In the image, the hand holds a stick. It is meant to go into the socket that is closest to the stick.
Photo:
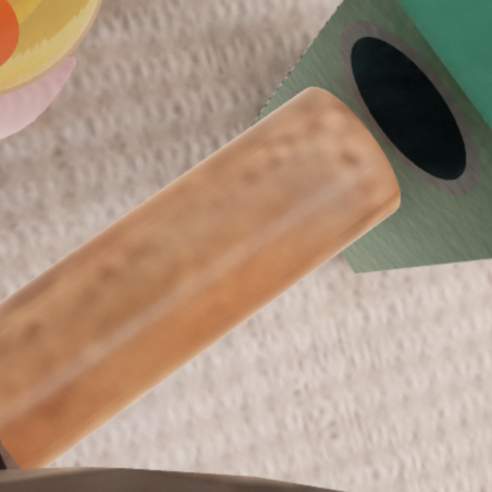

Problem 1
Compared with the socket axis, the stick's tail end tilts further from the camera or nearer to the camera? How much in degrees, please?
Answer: further, 1.3°
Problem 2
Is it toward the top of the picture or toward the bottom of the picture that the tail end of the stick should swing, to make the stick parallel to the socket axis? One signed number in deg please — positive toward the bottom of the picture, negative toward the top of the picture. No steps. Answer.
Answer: -0.3
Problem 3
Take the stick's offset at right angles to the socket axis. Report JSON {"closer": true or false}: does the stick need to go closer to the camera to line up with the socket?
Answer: {"closer": true}
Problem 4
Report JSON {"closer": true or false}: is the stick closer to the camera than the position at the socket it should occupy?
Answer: {"closer": false}
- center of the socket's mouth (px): (405, 109)
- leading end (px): (352, 147)
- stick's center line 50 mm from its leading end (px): (115, 317)
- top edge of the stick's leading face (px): (308, 87)
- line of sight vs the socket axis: 67.2°
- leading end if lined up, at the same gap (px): (370, 134)
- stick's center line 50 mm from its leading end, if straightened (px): (114, 316)
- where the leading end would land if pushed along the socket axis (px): (385, 124)
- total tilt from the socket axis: 1.4°
